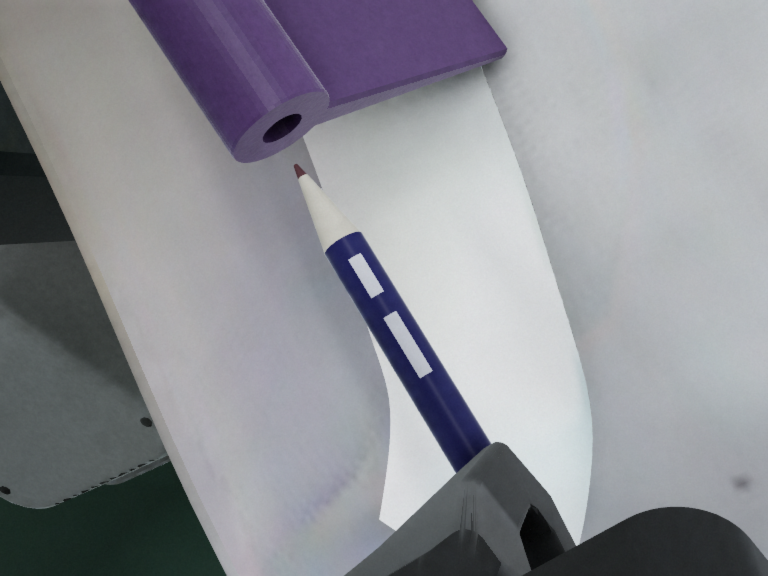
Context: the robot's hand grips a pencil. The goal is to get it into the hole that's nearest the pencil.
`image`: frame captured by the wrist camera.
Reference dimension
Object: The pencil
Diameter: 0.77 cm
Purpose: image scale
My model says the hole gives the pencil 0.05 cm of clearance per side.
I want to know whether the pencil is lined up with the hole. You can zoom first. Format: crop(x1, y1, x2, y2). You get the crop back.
crop(130, 30, 430, 330)
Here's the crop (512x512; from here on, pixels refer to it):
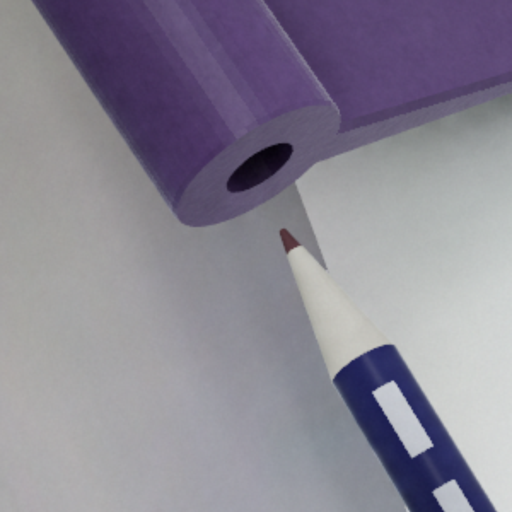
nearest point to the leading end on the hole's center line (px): (303, 231)
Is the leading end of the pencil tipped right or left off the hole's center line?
right
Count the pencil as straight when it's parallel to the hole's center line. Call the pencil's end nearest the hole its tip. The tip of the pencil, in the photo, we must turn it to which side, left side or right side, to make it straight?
left
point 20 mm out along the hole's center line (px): (358, 313)
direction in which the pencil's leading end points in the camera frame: [-0.51, -0.83, 0.22]
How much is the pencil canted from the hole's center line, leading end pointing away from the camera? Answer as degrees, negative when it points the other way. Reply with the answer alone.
4
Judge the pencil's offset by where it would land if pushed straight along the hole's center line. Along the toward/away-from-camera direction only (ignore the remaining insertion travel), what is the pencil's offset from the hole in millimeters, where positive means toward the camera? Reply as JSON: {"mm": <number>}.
{"mm": 5.1}
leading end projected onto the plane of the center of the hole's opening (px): (237, 163)
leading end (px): (281, 229)
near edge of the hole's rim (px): (251, 155)
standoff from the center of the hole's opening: 8.9 mm
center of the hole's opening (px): (259, 167)
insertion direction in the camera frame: [-0.55, -0.82, 0.14]
